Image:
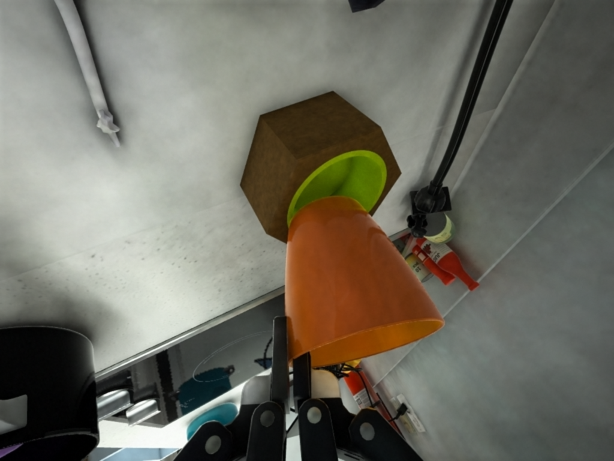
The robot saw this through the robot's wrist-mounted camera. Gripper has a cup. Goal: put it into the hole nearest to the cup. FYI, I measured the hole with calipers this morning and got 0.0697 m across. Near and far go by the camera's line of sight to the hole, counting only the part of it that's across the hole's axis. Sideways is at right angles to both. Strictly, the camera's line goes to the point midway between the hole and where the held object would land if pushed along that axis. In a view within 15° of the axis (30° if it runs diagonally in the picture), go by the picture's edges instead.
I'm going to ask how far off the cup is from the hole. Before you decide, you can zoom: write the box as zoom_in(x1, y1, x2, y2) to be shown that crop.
zoom_in(190, 60, 490, 360)
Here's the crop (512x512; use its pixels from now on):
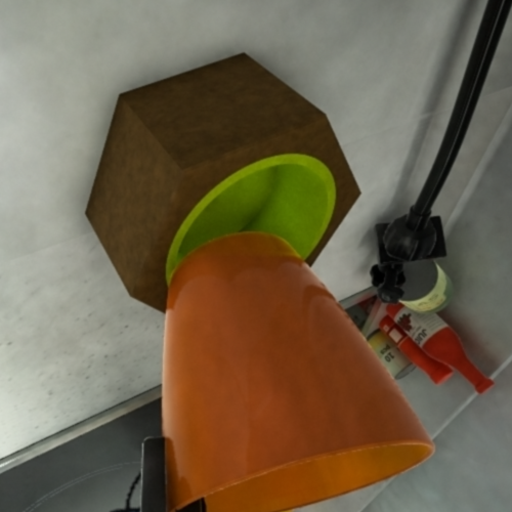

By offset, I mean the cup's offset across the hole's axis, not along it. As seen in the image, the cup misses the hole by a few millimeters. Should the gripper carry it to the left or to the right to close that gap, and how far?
To the right, 14.4 mm

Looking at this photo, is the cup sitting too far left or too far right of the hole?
It's sitting too far left.

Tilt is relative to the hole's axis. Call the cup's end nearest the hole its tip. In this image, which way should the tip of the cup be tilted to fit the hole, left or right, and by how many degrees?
Left, 16 degrees

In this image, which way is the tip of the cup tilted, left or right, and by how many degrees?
Right, 16 degrees

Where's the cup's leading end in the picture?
[231, 273]

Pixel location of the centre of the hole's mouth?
[254, 242]

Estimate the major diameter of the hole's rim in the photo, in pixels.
180 px

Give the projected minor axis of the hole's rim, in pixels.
103 px

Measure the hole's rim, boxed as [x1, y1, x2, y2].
[175, 164, 327, 305]

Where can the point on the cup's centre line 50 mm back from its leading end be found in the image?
[270, 394]

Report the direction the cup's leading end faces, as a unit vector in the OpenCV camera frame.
[-0.21, -0.81, 0.55]

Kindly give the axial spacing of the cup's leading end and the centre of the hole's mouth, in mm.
7.3 mm

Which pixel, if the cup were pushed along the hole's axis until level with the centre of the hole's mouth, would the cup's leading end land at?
[222, 261]

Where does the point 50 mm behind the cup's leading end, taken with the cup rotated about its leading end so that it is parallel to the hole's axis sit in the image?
[309, 376]

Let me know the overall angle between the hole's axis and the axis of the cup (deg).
16°
